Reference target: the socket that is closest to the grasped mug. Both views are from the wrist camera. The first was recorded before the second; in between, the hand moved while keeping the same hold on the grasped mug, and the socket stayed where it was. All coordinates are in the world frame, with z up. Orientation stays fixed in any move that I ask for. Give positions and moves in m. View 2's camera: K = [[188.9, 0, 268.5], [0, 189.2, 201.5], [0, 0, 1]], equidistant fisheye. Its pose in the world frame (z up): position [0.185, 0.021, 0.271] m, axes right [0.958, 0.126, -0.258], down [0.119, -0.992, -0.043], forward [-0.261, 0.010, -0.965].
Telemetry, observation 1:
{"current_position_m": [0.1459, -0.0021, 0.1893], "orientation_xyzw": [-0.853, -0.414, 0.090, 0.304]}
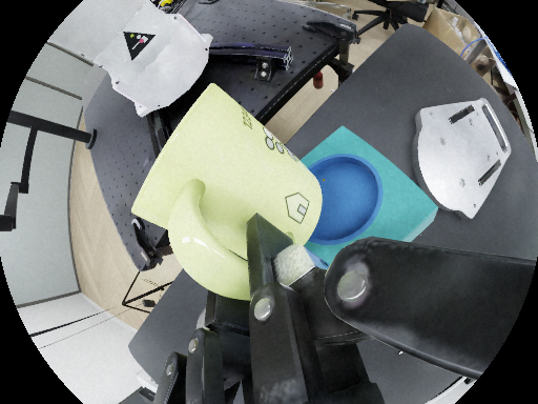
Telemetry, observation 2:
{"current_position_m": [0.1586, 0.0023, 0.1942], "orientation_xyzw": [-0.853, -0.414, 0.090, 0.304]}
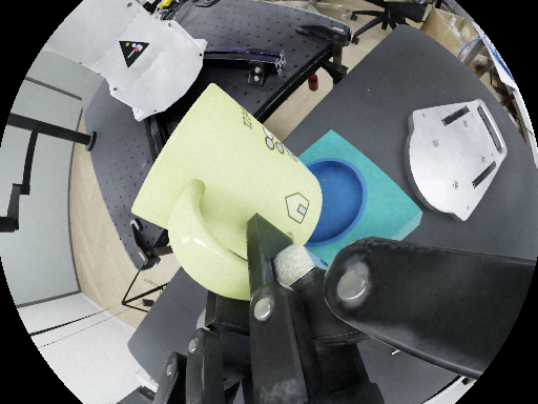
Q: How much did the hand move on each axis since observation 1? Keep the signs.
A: [0.0127, 0.0044, 0.0049]
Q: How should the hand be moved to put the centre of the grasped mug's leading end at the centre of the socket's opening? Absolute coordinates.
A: [0.1895, 0.0208, 0.1586]
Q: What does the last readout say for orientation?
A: [-0.853, -0.414, 0.090, 0.304]
